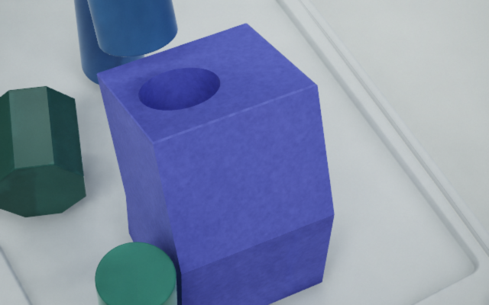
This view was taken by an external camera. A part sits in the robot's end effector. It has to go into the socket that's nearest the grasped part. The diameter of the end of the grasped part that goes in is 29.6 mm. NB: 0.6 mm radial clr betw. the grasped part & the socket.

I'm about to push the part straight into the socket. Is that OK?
No. Shift the part 10.9 mm to the right and 7.3 mm nearer to the camera. Then slide it straight in.
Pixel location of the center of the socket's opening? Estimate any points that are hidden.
(179, 88)
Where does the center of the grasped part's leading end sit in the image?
(138, 36)
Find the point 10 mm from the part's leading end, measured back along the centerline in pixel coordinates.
(132, 12)
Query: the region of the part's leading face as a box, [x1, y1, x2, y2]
[98, 17, 177, 57]
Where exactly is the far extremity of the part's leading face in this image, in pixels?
(135, 18)
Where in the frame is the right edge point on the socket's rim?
(220, 80)
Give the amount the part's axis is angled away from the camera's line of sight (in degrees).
62°
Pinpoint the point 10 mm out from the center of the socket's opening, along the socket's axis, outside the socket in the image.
(174, 64)
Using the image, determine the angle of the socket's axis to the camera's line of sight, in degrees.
61°
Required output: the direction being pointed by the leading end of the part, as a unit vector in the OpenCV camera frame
[0.15, 0.82, 0.56]
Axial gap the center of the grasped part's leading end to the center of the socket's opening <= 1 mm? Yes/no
No
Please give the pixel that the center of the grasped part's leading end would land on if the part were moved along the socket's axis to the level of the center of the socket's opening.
(148, 85)
